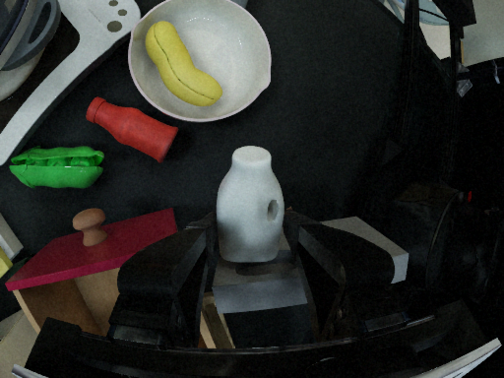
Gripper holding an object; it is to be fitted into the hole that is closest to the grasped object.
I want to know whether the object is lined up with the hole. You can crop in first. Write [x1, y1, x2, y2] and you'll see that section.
[110, 120, 320, 330]
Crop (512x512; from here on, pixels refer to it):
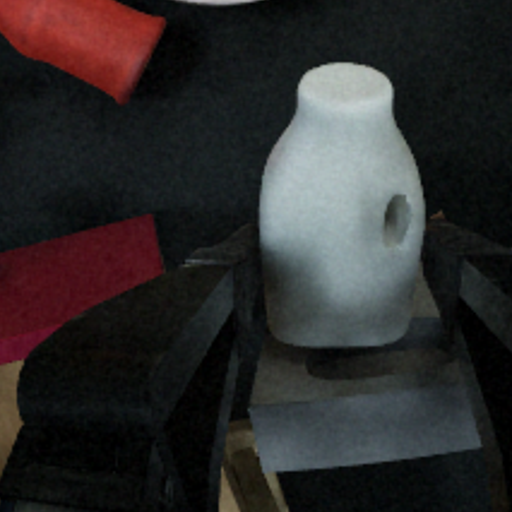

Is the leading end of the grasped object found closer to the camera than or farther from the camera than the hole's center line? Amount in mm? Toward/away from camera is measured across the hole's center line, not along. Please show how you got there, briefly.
Leading end at (337, 307), hole at (381, 346)
Gap along the axis ≈ 12.6 mm
Pushed straight in, it lands at (342, 346)
Its miss has a component of 4.0 px farther from the camera
Scale that way ≈ 1.58 px/mm
Offset = 4.0 / 1.58 = 2.5 mm
Answer: farther, 2.5 mm

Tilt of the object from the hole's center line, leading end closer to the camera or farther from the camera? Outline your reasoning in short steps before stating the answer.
If it were straight, the object would be seen about 67° from end-on
It's seen about 41° from end-on
Its rear end leans 67 - 41 = 26° closer to the camera, so its leading end points farther from the camera
Answer: farther

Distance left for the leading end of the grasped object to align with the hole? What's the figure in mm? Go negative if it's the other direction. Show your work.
Leading end at (337, 307), hole at (381, 346)
Gap along the axis ≈ 12.6 mm
Pushed straight in, it lands at (342, 346)
Its miss has a component of 38.2 px left
Scale that way ≈ 3.48 px/mm
Offset = 38.2 / 3.48 = 11.0 mm
Answer: -11.0

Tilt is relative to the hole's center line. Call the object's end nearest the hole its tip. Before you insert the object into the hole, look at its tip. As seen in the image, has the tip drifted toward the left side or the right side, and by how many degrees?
The left side, 7 degrees
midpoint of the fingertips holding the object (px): (339, 231)
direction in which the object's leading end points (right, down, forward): [-0.03, 0.81, 0.59]
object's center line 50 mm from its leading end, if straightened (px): (315, 131)
